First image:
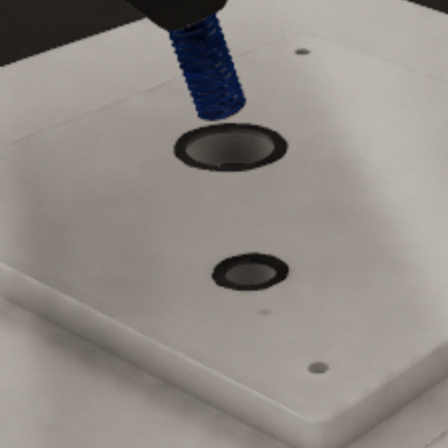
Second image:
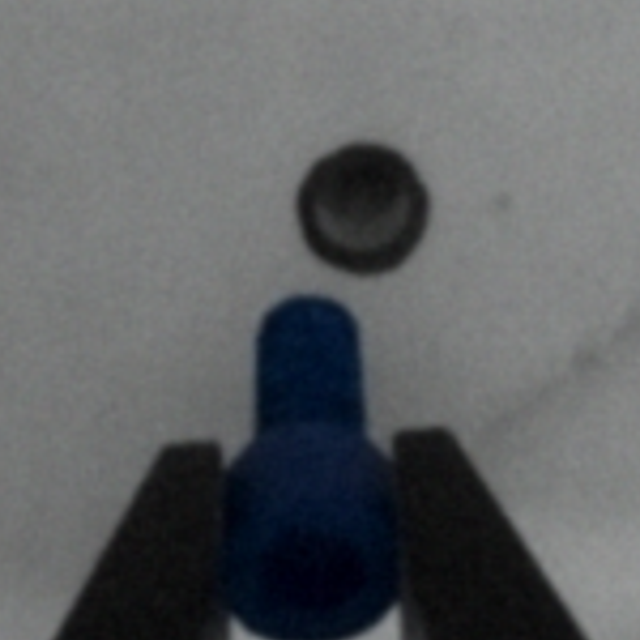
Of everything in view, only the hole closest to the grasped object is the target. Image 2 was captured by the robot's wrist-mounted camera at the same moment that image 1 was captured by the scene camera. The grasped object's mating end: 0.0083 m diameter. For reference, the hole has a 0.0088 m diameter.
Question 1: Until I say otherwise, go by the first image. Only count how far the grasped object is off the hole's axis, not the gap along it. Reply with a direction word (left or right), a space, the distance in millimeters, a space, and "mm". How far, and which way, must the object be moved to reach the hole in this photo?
right 2.5 mm

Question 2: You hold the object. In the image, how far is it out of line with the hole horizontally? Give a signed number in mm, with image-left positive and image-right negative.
+2.5 mm

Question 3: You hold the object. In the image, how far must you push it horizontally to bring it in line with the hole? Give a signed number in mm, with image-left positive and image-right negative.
-2.5 mm

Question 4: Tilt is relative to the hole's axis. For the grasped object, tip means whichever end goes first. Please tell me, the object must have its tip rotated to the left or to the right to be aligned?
To the left.

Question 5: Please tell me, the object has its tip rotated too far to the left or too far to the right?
Too far to the right.

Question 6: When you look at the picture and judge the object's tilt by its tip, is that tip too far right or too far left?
The tip is too far right.

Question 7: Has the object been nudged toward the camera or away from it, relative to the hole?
Away from it
